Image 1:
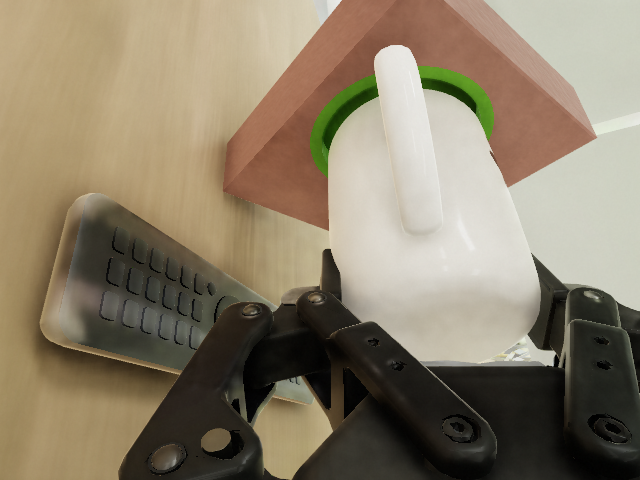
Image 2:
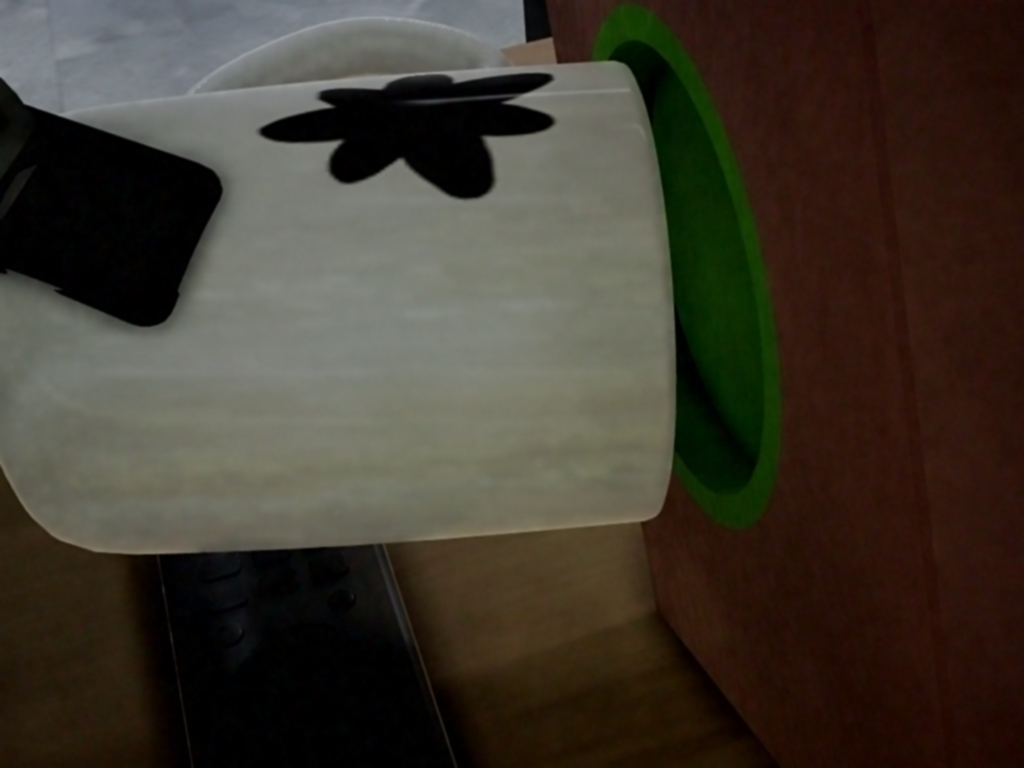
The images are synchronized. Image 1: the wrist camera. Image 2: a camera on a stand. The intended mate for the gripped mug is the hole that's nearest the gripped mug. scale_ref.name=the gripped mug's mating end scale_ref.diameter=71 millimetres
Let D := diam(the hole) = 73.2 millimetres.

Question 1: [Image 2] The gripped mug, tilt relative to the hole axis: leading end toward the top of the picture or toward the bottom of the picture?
down
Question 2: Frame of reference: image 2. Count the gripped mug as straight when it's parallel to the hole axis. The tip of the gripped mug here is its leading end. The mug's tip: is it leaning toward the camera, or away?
toward
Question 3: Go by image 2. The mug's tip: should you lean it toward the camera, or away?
away
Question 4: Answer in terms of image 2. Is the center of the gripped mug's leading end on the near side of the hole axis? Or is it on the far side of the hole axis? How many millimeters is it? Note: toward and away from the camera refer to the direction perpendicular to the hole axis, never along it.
near side, 2.8 mm
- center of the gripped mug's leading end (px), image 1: (404, 157)
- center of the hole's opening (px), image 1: (399, 142)
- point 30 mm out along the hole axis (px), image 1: (408, 194)
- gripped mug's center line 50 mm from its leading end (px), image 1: (420, 237)
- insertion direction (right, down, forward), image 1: [-0.03, -0.86, 0.50]
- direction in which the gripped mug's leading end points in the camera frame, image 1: [0.00, -0.75, 0.66]
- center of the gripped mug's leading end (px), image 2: (635, 293)
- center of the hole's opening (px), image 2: (668, 273)
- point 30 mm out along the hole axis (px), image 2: (487, 316)
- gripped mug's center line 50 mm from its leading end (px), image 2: (315, 317)
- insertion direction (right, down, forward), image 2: [0.96, -0.24, 0.14]
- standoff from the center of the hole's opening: 6.7 mm
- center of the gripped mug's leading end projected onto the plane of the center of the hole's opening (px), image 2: (675, 283)
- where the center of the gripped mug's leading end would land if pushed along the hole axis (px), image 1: (402, 146)
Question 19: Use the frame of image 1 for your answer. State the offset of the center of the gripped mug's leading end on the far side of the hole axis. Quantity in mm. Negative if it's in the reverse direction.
+3.1
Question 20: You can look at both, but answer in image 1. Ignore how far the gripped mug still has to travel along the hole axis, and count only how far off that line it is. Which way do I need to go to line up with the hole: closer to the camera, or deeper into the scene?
Closer to the camera.
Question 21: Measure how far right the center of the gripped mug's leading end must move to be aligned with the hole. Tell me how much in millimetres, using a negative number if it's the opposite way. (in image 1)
-0.9
